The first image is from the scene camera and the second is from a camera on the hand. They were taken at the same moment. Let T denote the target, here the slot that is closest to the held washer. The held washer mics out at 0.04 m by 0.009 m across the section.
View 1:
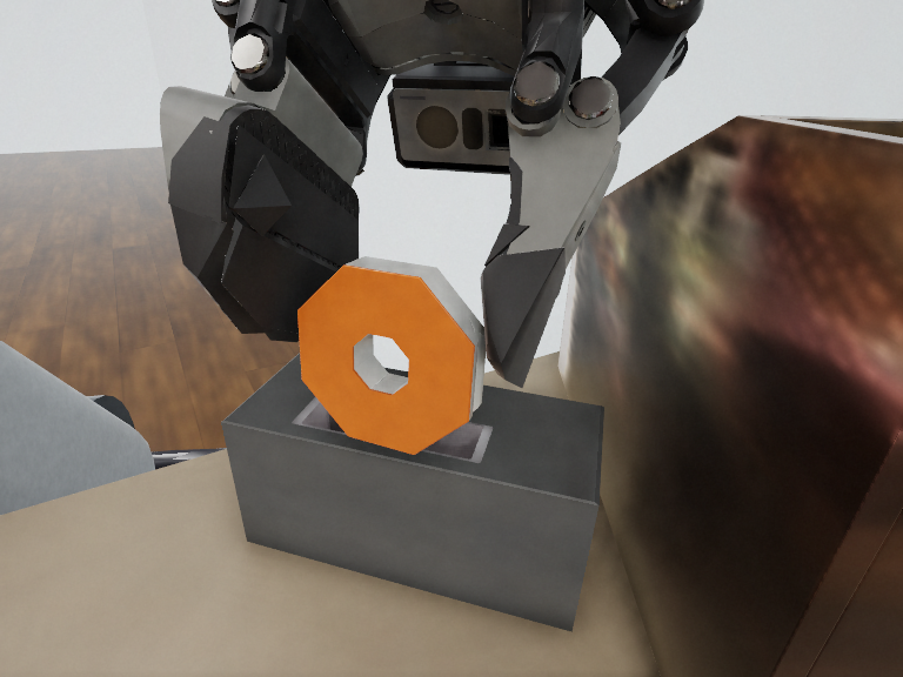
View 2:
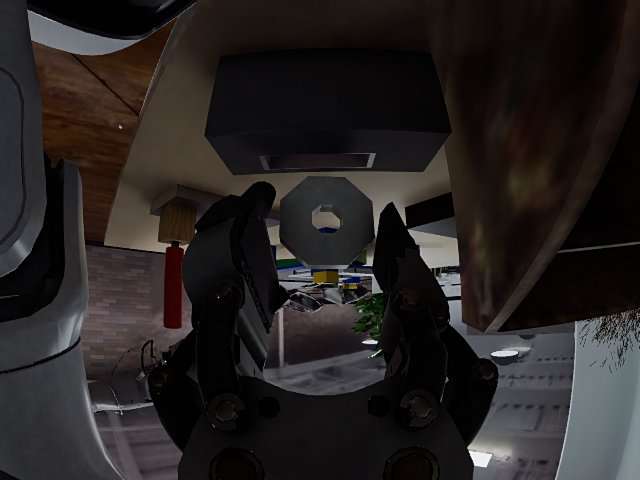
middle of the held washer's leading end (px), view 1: (389,436)
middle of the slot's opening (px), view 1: (392,425)
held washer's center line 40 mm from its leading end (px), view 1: (390,266)
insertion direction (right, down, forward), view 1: [-0.03, 0.88, 0.47]
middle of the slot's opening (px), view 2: (317,161)
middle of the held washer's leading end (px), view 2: (325,180)
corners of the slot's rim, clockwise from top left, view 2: (264,156), (370,153), (366,167), (269,169)
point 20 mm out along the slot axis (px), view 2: (317,204)
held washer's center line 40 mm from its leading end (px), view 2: (327,267)
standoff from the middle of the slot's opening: 5 mm
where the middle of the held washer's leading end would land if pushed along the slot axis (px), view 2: (325,170)
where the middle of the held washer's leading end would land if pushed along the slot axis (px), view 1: (389,453)

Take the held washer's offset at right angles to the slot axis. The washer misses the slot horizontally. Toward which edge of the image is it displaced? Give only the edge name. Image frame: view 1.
left

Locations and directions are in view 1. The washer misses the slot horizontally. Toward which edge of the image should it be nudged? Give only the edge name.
right

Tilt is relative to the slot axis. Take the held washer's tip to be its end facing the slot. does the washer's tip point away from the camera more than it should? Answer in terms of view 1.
no

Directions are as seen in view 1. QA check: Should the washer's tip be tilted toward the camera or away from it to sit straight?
The tip should be tilted 5° away from the camera.

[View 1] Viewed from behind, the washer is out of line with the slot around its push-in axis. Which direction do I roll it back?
Counterclockwise

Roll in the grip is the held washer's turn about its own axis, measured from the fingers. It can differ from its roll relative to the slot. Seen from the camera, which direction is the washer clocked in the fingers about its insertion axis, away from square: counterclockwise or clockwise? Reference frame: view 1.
clockwise

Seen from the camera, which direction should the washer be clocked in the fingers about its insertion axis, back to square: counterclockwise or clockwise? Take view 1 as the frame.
counterclockwise

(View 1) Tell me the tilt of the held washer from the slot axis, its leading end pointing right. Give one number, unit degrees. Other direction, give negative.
-2

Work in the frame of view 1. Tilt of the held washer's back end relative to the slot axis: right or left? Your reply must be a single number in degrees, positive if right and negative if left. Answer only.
2

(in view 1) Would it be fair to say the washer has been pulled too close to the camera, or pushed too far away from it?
pulled

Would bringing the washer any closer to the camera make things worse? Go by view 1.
Yes
